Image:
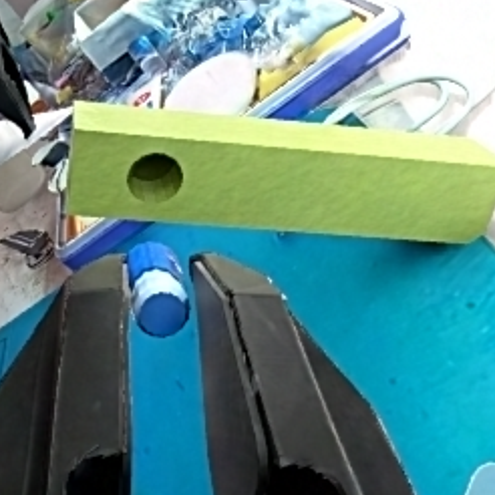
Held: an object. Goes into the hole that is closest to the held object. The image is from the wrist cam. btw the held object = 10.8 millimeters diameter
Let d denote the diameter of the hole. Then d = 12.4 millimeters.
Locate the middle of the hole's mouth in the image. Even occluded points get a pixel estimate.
[155, 178]

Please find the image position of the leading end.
[149, 268]

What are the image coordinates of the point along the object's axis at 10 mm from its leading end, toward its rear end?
[156, 290]

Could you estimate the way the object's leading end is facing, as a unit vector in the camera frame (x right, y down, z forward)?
[-0.07, -0.23, 0.97]

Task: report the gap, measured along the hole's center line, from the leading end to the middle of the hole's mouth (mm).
28

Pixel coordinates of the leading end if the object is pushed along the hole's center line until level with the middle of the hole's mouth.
[136, 198]

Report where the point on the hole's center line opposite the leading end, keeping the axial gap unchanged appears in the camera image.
[172, 245]

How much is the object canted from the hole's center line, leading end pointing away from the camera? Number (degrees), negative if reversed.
13

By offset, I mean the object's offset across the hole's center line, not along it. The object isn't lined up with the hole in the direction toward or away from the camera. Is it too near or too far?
Too far
